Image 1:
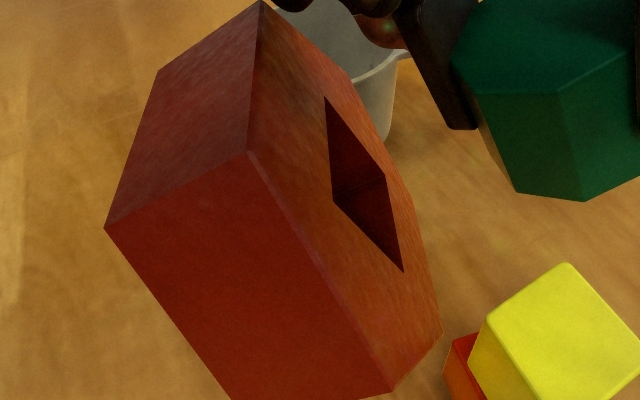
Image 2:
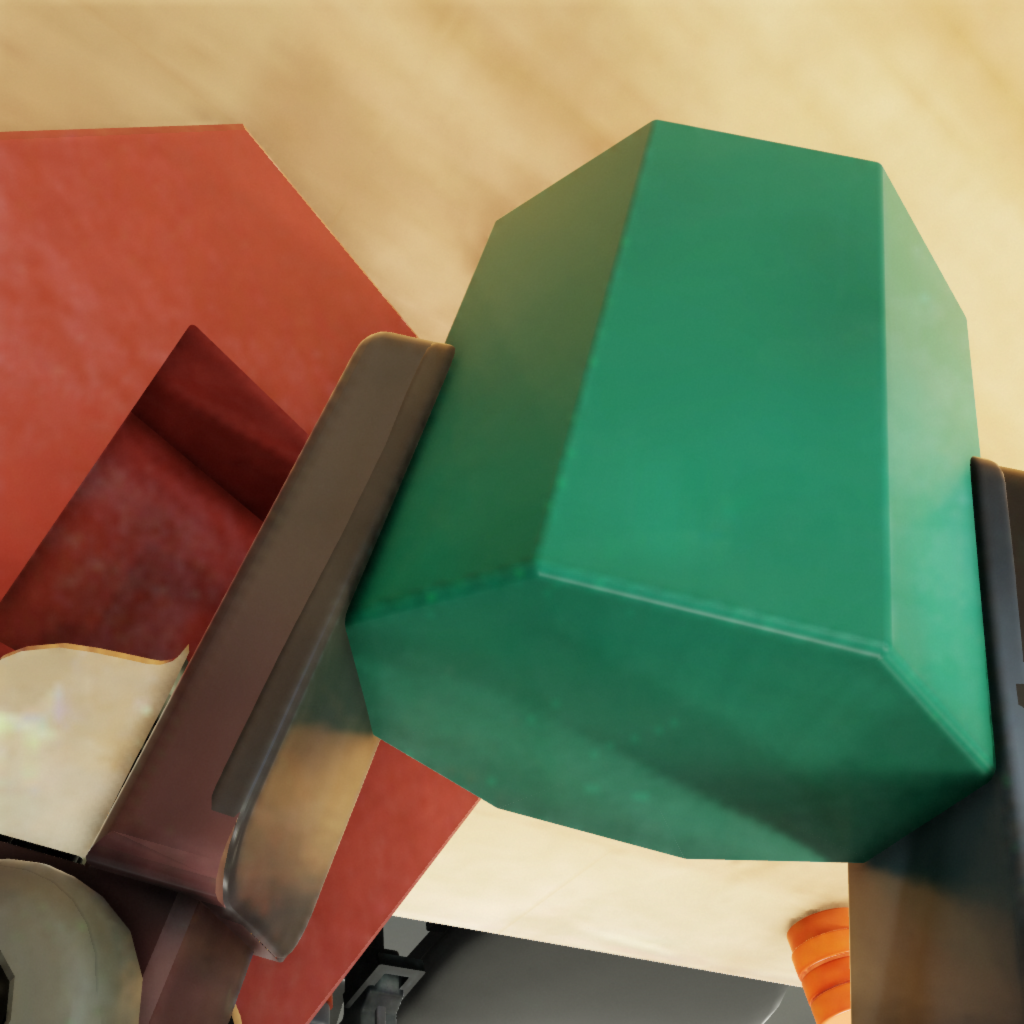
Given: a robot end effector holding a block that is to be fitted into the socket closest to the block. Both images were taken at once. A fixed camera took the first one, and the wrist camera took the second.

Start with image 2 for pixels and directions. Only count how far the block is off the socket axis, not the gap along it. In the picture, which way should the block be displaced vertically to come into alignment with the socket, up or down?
Up

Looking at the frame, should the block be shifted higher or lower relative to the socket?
Higher

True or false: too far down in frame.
True

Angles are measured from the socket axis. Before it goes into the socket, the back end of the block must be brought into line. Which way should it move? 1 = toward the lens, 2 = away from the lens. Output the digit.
2

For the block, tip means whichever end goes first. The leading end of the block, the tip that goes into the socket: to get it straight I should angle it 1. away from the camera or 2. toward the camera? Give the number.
2

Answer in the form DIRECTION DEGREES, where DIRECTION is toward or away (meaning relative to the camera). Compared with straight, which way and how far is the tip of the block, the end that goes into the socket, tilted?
away 6

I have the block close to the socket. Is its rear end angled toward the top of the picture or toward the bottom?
Top
